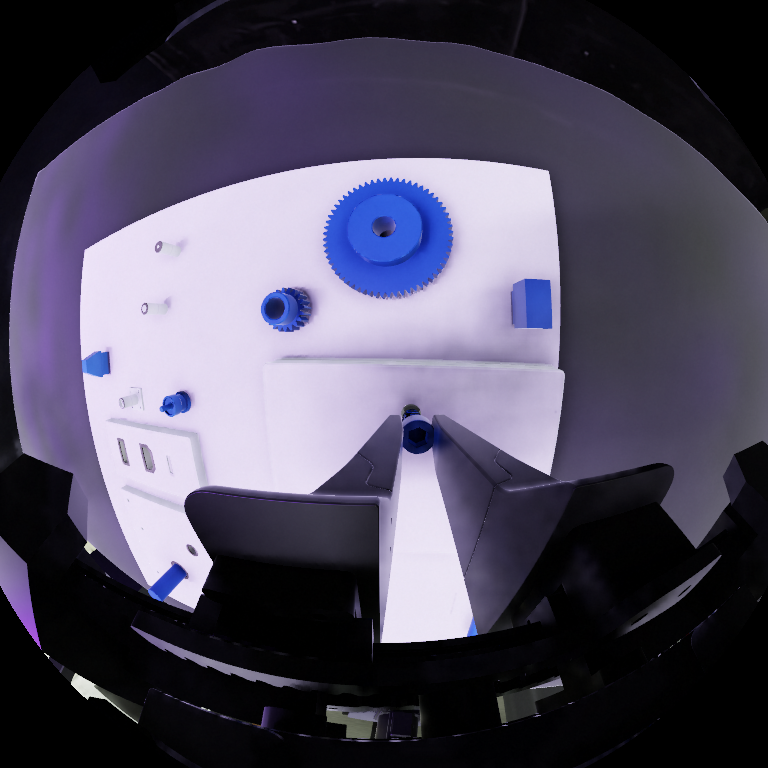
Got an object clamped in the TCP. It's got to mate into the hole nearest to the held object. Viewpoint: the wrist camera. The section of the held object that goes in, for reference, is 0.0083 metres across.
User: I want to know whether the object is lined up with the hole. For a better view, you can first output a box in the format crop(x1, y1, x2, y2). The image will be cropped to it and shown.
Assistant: crop(360, 360, 460, 460)
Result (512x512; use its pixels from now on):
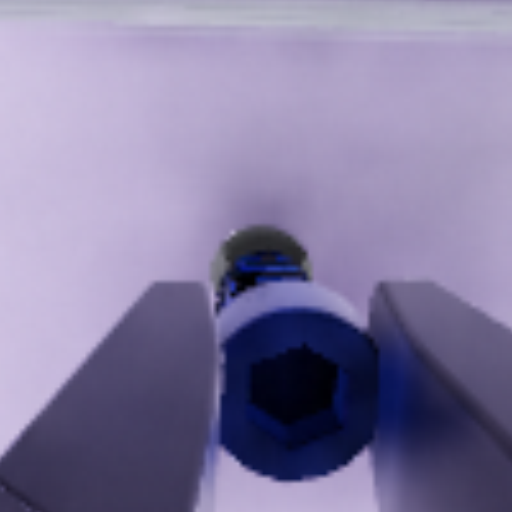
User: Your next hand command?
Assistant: Swing the object's rear end 5 degrees to the left and 2 degrees away from the viewer, pivoting on its leading end. Then slide it straight in.
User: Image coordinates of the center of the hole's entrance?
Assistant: x=261, y=275
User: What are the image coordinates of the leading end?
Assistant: x=264, y=295
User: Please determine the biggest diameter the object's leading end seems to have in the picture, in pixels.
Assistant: 96
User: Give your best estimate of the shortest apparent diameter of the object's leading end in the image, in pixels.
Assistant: 91
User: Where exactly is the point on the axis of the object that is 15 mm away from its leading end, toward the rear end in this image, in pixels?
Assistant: x=277, y=343
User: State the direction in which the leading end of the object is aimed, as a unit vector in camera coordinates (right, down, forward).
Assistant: [0.02, -0.14, 0.99]
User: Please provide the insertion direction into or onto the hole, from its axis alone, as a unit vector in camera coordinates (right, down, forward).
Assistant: [0.12, -0.17, 0.98]
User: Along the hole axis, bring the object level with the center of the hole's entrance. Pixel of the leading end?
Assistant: x=265, y=277
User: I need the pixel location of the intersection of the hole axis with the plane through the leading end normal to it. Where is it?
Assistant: x=259, y=293
